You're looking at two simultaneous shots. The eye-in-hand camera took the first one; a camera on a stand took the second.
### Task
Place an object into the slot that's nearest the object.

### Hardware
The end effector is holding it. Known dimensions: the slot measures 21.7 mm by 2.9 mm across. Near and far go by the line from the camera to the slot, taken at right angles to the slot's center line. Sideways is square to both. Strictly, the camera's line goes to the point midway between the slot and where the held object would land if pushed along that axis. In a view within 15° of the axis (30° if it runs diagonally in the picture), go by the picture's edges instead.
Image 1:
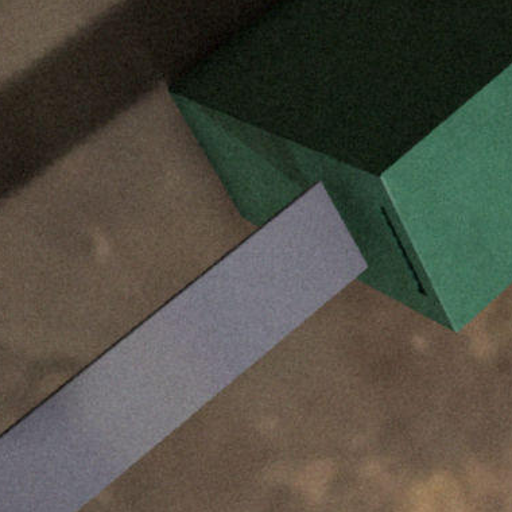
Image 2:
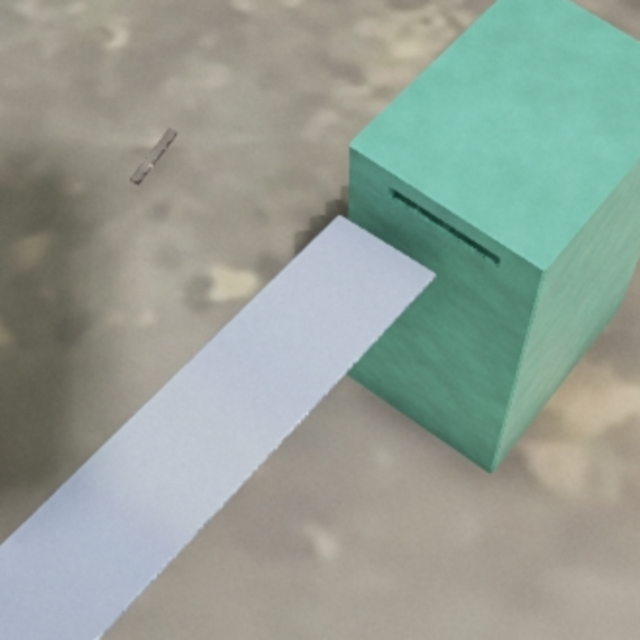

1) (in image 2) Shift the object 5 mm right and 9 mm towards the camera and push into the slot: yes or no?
No. Roll the object 5° clockwise, as seen from its tail end. Then make that move, and push it straight in.
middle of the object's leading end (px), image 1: [343, 224]
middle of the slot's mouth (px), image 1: [401, 250]
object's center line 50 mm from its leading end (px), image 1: [121, 406]
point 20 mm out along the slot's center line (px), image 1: [318, 323]
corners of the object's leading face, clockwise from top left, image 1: [318, 180], [321, 181], [368, 266], [364, 265]
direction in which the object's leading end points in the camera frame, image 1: [0.75, -0.61, 0.25]
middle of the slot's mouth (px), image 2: [443, 226]
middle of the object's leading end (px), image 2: [386, 245]
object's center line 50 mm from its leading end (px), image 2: [165, 471]
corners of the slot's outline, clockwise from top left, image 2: [388, 185], [500, 258], [498, 268], [387, 196]
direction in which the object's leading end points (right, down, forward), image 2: [0.57, -0.65, 0.50]
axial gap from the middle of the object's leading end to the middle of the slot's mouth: 4 mm
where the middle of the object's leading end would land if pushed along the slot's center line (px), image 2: [403, 227]
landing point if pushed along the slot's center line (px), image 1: [361, 208]
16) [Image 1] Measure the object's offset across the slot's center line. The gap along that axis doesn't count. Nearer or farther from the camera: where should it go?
nearer
